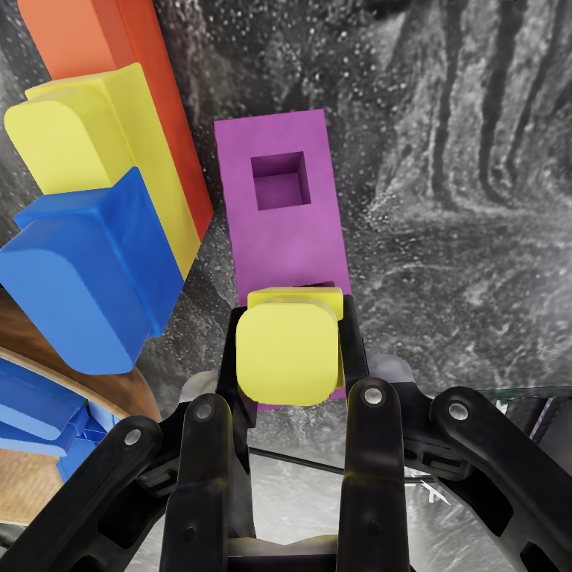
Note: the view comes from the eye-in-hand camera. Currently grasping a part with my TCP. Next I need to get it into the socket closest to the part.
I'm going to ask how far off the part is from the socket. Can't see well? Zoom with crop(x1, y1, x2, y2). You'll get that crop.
crop(210, 200, 410, 400)
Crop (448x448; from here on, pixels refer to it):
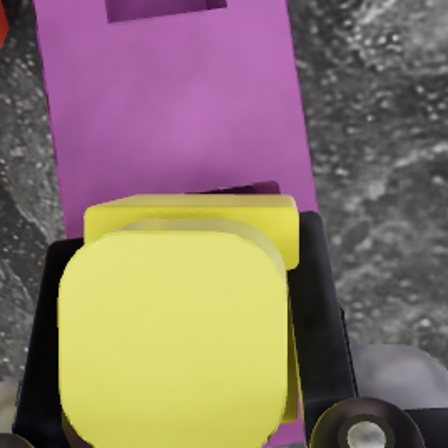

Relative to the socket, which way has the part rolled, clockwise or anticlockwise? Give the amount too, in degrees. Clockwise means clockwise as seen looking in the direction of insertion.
Clockwise, 8°

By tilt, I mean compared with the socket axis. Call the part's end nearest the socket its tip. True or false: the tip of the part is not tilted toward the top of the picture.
False

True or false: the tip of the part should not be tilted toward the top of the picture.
True

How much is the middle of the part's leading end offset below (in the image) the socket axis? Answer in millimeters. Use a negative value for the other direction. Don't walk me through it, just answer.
-1

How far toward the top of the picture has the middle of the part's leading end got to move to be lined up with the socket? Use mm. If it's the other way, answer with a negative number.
-1

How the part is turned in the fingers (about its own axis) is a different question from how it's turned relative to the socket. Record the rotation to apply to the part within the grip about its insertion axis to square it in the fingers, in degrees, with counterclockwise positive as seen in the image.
+7°
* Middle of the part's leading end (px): (211, 276)
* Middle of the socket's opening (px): (207, 276)
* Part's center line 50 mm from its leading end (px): (178, 332)
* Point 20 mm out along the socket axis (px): (219, 285)
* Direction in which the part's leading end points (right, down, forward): [0.14, -0.04, 0.99]

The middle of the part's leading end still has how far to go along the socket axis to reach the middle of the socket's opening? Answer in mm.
Hard to tell when looking along the axis: about 1 to 18 mm. A side view would help.
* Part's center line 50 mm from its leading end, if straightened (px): (255, 305)
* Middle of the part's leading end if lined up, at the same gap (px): (211, 279)
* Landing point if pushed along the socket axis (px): (207, 273)
